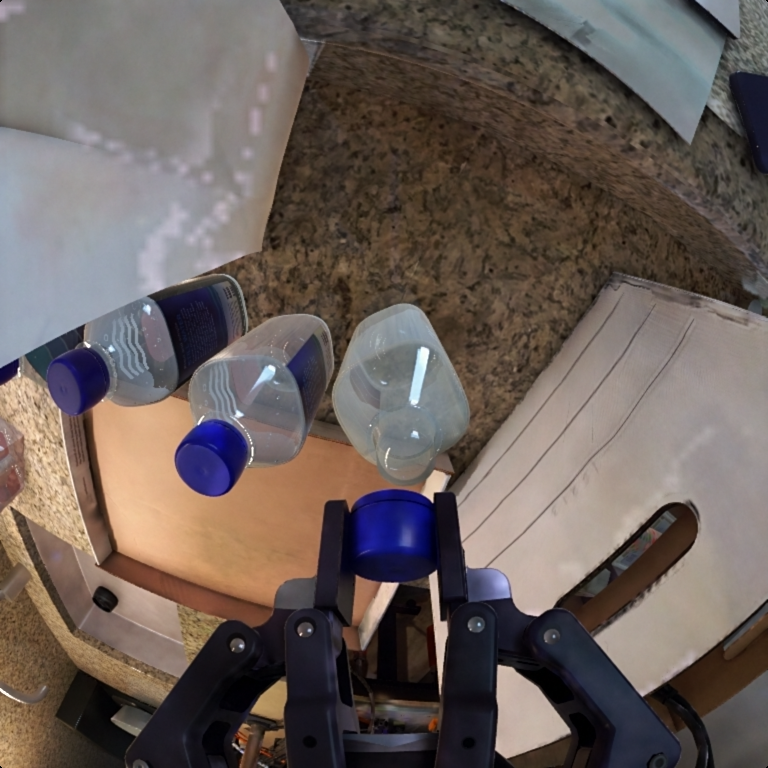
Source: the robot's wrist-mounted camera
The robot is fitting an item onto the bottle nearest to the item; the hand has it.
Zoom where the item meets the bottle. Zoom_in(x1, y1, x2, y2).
zoom_in(280, 380, 470, 570)
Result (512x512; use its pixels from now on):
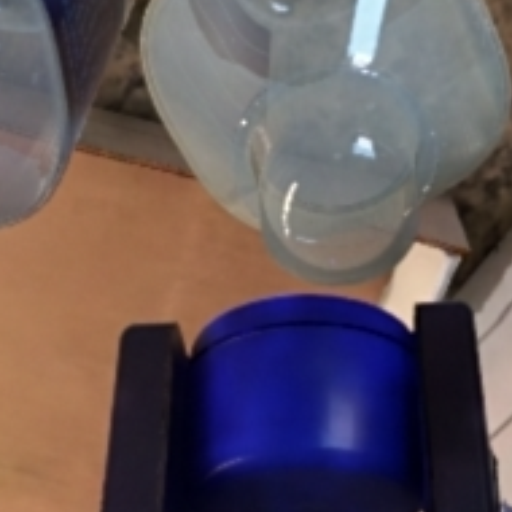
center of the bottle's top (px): [340, 223]
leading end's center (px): [305, 352]
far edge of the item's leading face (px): [309, 404]
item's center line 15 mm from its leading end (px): [306, 459]
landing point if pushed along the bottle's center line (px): [303, 248]
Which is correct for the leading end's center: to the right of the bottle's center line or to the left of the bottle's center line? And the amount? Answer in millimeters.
left, 5.4 mm
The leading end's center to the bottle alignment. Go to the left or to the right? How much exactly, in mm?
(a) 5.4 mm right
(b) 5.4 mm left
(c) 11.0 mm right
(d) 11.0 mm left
a
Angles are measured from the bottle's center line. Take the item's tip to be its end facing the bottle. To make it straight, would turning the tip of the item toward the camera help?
No
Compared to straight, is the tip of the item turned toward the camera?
Yes
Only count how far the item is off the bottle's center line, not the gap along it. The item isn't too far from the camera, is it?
Yes, it is.
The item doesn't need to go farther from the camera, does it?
No, it doesn't.
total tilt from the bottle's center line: 19°
